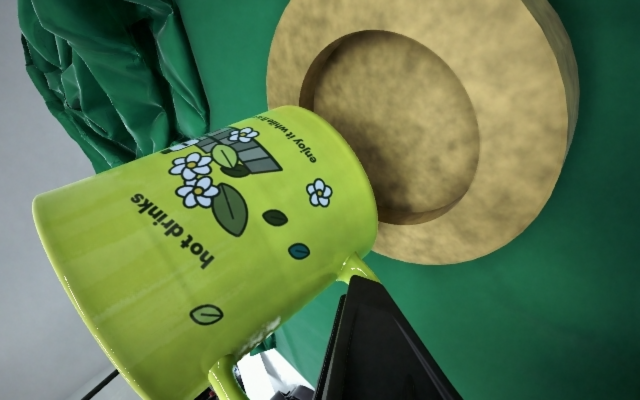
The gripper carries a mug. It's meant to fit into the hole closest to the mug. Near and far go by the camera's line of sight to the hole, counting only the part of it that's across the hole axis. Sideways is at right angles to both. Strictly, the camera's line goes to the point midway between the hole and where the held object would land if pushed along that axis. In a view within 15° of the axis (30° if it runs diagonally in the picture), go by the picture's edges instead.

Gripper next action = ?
Swing the mug's rear end 5° toward the bottom of the picture and 7° toward the viewer, pivoting on its leading end. Move the mug 31.9 mm toward the viewer. Then guide it straight in.
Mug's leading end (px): (315,186)
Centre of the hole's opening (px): (372,141)
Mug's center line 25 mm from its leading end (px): (275,210)
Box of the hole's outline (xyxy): [298, 29, 479, 224]
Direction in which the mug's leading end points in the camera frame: [0.74, -0.46, 0.49]
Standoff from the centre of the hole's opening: 16.9 mm
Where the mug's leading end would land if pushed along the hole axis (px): (335,171)
